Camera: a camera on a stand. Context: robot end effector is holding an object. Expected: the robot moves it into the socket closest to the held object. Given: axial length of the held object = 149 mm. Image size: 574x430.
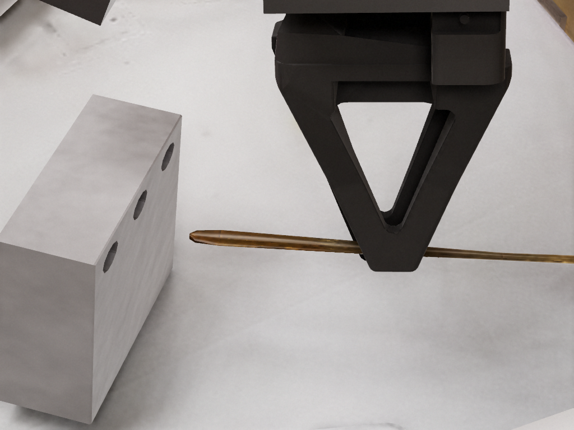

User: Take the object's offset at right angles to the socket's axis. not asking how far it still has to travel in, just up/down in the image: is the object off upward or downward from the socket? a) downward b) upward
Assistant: a
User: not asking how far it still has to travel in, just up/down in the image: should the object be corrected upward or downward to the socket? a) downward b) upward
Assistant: b
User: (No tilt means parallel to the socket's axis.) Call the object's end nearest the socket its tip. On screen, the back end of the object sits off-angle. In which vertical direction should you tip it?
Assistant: Down
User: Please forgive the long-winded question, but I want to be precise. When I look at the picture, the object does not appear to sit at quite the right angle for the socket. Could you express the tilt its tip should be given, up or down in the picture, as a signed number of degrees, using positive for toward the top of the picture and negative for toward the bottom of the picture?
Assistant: +10°
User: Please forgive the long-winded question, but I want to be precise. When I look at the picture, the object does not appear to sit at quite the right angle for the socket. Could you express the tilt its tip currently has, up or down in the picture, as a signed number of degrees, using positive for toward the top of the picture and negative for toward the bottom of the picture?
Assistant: -10°
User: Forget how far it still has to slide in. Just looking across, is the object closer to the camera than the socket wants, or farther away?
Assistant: farther away
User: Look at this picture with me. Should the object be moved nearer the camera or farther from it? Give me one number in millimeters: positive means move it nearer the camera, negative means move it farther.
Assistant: +5.7 mm
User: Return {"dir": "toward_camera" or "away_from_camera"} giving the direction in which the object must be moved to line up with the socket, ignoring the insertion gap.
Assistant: {"dir": "toward_camera"}
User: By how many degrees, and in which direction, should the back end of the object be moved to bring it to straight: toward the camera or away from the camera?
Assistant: 6°, toward the camera
